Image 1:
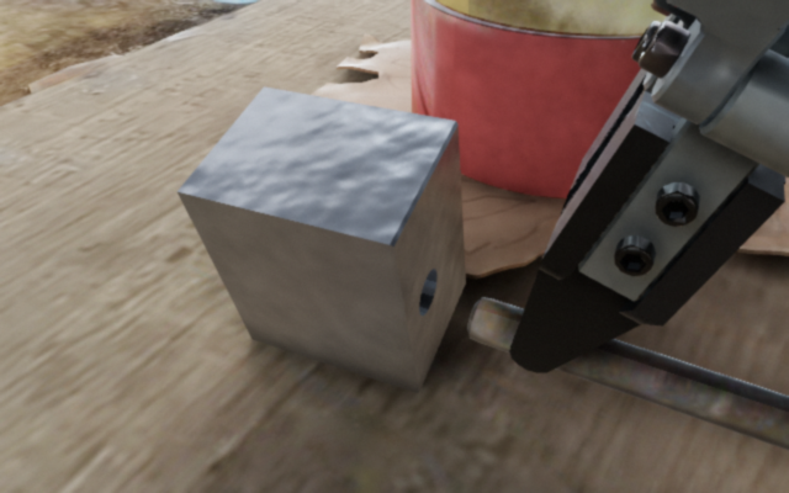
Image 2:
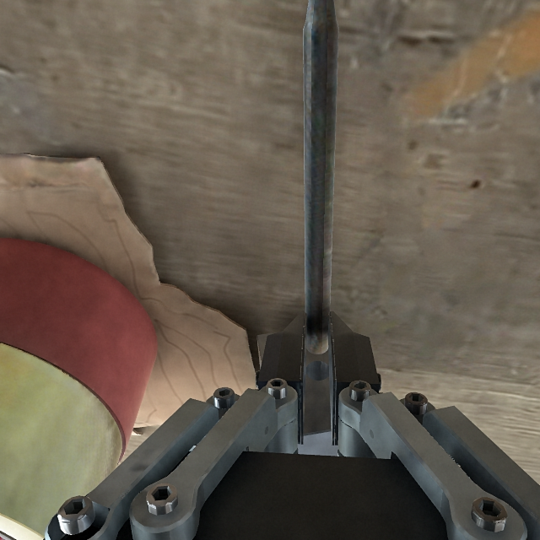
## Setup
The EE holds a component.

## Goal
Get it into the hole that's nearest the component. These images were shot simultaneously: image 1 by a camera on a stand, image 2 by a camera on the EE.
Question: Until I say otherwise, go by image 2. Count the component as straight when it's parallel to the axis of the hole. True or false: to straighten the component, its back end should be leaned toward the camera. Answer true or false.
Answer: true

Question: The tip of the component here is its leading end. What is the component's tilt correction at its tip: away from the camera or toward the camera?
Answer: The tip needs 4.6° away from the camera.

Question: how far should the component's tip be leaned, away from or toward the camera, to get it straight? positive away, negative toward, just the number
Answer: +4.6°

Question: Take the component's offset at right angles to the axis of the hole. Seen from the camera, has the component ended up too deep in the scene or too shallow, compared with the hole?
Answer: Too deep

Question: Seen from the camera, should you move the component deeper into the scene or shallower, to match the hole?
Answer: Shallower
